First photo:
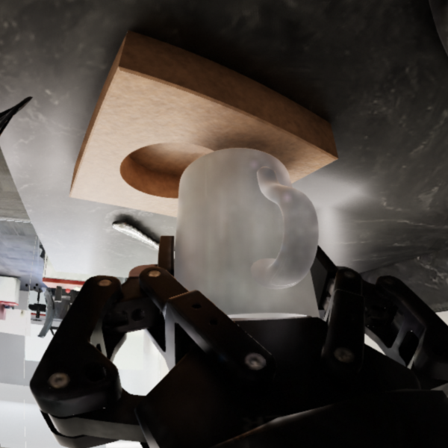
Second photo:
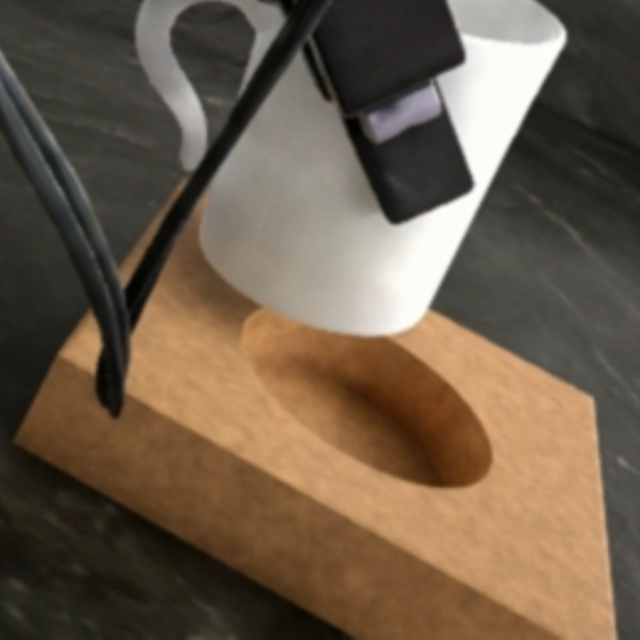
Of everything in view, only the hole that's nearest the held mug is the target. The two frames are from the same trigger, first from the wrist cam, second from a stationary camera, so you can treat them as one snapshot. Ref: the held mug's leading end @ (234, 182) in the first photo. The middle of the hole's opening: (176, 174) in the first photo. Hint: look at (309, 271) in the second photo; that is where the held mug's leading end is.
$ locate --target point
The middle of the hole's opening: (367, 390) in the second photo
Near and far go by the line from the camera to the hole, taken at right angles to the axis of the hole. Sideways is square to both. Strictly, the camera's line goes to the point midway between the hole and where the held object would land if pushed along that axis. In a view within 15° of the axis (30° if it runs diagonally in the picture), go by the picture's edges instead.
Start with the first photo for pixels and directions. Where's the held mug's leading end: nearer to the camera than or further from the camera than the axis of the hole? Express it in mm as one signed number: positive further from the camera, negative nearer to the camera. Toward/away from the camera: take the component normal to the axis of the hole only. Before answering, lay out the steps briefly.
The first photo: leading end at (234, 182), hole at (176, 174)
The second photo: leading end at (309, 271), hole at (367, 390)
Let g be the gap along the axis, d the offset away from the first photo's camera, and s the offset to the right in the first photo
s ≈ 35.3 mm
In the first photo it looks 2.7 mm out along the axis: 0.87 g + 0.49 d - 0.05 s = 2.7
In the second photo it looks -29.5 mm across the axis (right is positive): 0.78 d - 0.62 s = -29.5
Solving: g = 10.6 mm, d = -9.8 mm
Answer: -9.8

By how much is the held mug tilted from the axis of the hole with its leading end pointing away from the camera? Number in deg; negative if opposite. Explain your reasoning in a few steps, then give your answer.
If it were straight, the held mug would be seen about 62° from end-on
It's seen about 54° from end-on
Its tail end leans 62 - 54 = 8° nearer to the camera, so its leading end points further from the camera
Answer: 8

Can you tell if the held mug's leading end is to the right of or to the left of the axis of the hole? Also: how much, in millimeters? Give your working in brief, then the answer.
Leading end at (234, 182), hole at (176, 174)
Gap along the axis ≈ 10.5 mm
Pushed straight in, it lands at (234, 167)
Its miss has a component of 57.9 px to the right
Scale that way ≈ 1.64 px/mm
Offset = 57.9 / 1.64 = 35.3 mm
Answer: Right, 35.3 mm

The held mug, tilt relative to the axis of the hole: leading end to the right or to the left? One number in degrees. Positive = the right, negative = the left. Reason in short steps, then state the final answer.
Leading end at (234, 182)
50 mm back along its center line: (240, 262)
If it were straight, that would be at (236, 266)
The difference has a component of 2.6 px to the right
At about 1.9 px/mm, that's 2.6 / 1.9 = 1.4 mm
Its tail end leans asin(1.4 / 50) = 2° that way, so its leading end points to the left
Answer: -2
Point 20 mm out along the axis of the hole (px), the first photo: (174, 203)
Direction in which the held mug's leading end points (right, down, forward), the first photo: [-0.01, -0.93, 0.37]
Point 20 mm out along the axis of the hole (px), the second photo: (405, 329)
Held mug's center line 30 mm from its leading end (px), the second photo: (347, 175)
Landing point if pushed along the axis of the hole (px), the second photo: (292, 301)
